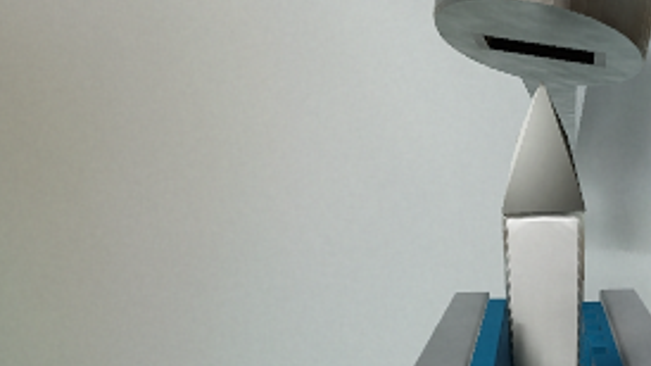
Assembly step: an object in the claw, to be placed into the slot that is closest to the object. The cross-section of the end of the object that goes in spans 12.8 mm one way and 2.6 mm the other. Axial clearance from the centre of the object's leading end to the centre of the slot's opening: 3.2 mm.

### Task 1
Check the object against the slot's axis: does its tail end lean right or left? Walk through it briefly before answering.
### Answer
Leading end at (541, 78)
30 mm back along its center line: (545, 297)
If it were straight, that would be at (510, 297)
The difference has a component of 35.0 px right
At about 6.19 px/mm, that's 35.0 / 6.19 = 5.7 mm
Its tail end leans asin(5.7 / 30) = 11° that way, so its leading end points left
=> right
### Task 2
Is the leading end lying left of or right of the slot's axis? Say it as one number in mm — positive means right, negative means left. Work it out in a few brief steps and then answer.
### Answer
Leading end at (541, 78), slot at (539, 50)
Gap along the axis ≈ 3.2 mm
Pushed straight in, it lands at (545, 51)
Its miss has a component of 5.6 px right
Scale that way ≈ 7.4 px/mm
Offset = 5.6 / 7.4 = 0.8 mm
=> 0.8
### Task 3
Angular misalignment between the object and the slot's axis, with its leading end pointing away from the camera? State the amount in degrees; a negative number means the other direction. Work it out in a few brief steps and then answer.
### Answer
If it were straight, the object would be seen about 75° from end-on
It's seen about 79° from end-on
Its tail end leans 79 - 75 = 4° away from the camera, so its leading end points towards the camera
=> -4
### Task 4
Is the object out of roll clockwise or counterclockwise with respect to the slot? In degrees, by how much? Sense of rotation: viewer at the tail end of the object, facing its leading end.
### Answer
6° clockwise
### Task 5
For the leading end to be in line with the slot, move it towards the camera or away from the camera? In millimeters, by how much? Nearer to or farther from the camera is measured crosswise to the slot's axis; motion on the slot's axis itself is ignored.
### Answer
0.1 mm away
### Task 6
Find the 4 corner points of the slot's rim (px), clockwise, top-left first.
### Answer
(482, 35), (594, 52), (594, 65), (489, 49)
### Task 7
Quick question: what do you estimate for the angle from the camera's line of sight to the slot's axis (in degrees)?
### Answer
73
